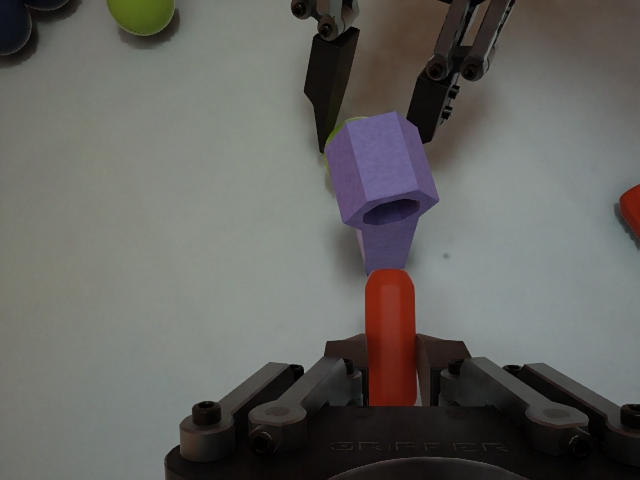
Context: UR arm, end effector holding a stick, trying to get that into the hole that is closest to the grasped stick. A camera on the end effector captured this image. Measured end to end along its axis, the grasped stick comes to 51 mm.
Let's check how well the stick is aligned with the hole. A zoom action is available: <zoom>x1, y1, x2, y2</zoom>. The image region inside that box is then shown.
<zoom>230, 160, 540, 470</zoom>
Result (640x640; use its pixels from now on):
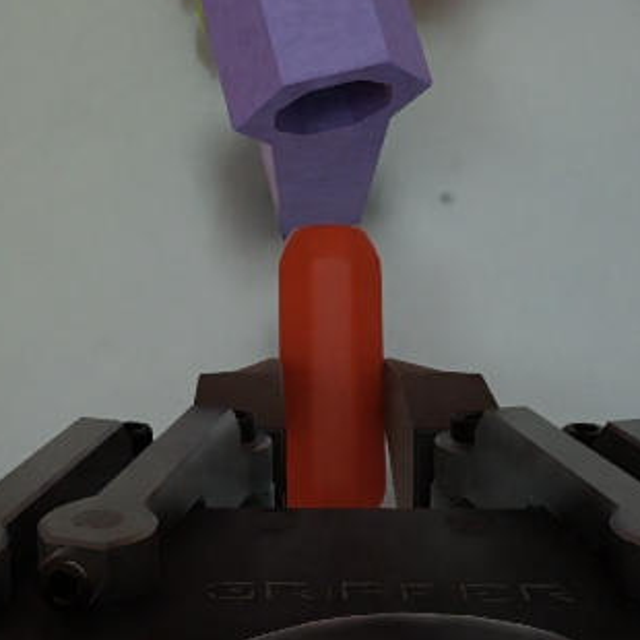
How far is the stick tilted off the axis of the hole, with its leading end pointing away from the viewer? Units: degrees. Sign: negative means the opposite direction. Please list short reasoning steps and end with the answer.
If it were straight, the stick would be seen about 74° from end-on
It's seen about 81° from end-on
Its back end leans 81 - 74 = 7° away from the viewer, so its leading end points toward the viewer
=> -7
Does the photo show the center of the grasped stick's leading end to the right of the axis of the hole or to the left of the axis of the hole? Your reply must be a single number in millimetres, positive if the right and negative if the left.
-6.2
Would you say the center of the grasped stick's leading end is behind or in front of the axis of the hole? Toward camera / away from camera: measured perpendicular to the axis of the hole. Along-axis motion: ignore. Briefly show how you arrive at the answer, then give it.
Leading end at (328, 229), hole at (333, 108)
Gap along the axis ≈ 16.7 mm
Pushed straight in, it lands at (305, 142)
Its miss has a component of 25.2 px away from the viewer
Scale that way ≈ 1.98 px/mm
Offset = 25.2 / 1.98 = 12.7 mm
=> behind
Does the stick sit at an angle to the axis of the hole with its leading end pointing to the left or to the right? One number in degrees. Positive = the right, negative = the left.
14
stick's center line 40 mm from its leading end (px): (332, 463)
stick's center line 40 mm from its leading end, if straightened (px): (389, 455)
